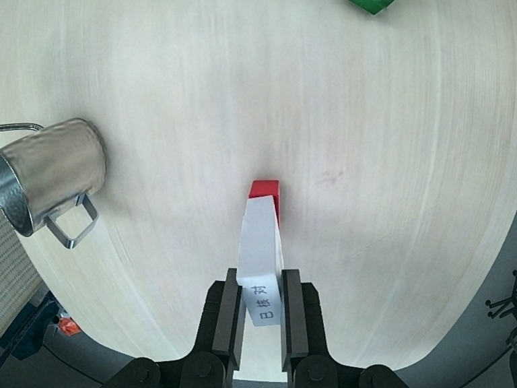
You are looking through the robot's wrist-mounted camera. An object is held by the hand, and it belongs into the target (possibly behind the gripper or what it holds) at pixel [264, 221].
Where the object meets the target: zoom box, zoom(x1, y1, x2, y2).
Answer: zoom(180, 160, 340, 320)
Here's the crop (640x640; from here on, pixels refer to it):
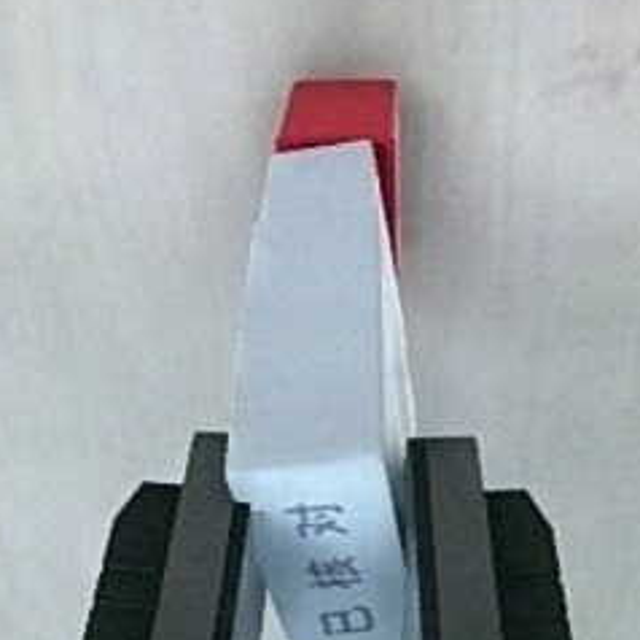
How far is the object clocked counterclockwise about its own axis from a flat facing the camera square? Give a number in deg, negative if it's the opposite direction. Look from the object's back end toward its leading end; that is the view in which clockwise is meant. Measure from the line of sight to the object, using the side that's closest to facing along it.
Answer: +10.7
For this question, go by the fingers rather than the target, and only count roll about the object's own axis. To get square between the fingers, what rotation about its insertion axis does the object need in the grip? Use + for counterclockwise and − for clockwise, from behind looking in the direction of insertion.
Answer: -10.3°
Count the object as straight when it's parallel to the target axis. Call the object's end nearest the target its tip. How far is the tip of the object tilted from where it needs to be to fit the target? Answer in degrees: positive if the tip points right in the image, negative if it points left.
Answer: -3.7°
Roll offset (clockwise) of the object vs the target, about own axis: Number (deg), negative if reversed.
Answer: -7.9
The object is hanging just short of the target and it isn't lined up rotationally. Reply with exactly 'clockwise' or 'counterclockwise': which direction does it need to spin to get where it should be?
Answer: clockwise
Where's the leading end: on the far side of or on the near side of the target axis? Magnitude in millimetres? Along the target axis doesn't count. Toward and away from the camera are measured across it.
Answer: 0 mm
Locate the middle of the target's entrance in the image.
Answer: (339, 244)
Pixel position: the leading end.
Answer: (340, 247)
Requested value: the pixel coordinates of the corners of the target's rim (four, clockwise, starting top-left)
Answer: (281, 141), (389, 141), (391, 335), (295, 334)
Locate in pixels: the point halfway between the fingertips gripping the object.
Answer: (334, 540)
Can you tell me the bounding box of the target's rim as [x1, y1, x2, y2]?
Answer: [281, 141, 391, 335]
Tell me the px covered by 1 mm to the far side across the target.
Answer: 5.5
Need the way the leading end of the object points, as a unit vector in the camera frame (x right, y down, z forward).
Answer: [0.03, -0.43, 0.90]
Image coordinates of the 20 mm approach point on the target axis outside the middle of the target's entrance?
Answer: (328, 323)
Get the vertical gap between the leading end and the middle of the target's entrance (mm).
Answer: 1 mm
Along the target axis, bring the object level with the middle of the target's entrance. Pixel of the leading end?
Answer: (340, 244)
